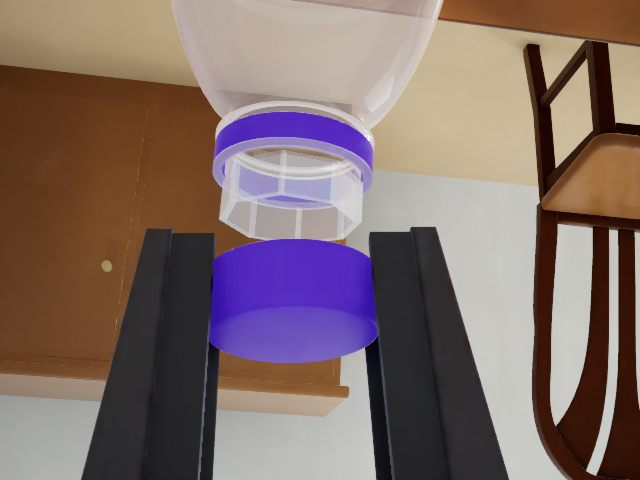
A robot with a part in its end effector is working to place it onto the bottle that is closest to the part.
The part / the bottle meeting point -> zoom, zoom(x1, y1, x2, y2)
zoom(170, 150, 410, 390)
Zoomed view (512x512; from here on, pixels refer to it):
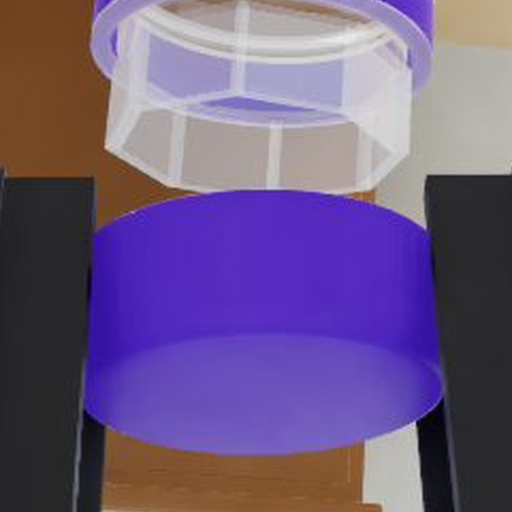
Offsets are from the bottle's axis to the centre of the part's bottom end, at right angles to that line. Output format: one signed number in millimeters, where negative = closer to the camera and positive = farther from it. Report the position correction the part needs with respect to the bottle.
-0.9
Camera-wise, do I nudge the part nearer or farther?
nearer
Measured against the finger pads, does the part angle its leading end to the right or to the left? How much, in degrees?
0 degrees
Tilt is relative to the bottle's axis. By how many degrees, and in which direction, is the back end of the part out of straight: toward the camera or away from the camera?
8°, toward the camera
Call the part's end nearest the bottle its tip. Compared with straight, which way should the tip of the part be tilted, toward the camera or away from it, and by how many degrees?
Toward the camera, 8°
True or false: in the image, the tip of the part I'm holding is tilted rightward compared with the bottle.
False
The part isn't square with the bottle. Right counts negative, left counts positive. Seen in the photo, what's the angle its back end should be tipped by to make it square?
4°
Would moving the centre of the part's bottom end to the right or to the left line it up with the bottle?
Left
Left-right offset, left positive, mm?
-1.2 mm
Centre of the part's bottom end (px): (260, 272)
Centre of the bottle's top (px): (255, 150)
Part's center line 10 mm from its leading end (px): (262, 379)
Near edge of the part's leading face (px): (265, 186)
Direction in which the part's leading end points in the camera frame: [-0.03, -0.89, 0.46]
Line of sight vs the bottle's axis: 69 degrees
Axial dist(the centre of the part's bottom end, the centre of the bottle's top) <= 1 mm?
No
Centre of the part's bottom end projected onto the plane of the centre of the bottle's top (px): (268, 155)
